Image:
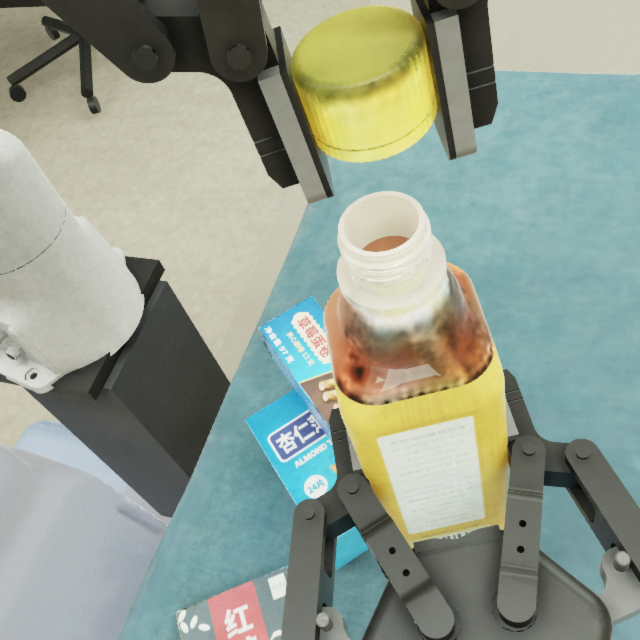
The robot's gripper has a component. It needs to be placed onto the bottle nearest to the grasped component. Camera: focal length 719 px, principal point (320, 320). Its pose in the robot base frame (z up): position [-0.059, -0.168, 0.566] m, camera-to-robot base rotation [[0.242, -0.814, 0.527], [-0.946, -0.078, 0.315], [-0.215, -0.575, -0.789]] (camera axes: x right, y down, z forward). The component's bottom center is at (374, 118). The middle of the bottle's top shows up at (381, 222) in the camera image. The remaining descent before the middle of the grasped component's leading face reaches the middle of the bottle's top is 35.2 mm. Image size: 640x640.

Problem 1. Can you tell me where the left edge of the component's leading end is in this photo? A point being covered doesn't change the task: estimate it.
(313, 136)
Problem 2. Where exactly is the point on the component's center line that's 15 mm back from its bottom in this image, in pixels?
(360, 67)
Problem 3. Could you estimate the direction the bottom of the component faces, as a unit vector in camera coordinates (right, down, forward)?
[0.27, 0.56, 0.78]
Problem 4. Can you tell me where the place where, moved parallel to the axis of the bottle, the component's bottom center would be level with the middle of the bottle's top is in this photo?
(393, 218)
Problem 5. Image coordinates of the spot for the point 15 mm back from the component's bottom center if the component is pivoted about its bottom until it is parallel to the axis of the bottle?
(364, 66)
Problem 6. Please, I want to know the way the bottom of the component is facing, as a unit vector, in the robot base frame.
[0.02, -0.05, -1.00]
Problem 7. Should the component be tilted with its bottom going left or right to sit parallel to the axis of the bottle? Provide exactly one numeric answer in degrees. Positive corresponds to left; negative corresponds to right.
3.3
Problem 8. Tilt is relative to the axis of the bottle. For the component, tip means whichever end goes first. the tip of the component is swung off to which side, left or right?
right
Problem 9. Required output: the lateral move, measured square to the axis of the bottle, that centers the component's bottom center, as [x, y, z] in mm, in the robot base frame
[-1.8, 3.4, 0.0]
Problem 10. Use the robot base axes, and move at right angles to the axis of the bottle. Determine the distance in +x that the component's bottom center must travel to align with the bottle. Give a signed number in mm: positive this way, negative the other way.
-2
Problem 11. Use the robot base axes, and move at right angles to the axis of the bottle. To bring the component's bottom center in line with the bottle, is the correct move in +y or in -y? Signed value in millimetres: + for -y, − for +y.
-3
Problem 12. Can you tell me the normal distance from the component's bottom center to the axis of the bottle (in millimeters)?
4
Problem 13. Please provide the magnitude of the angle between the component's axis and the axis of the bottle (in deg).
3.4
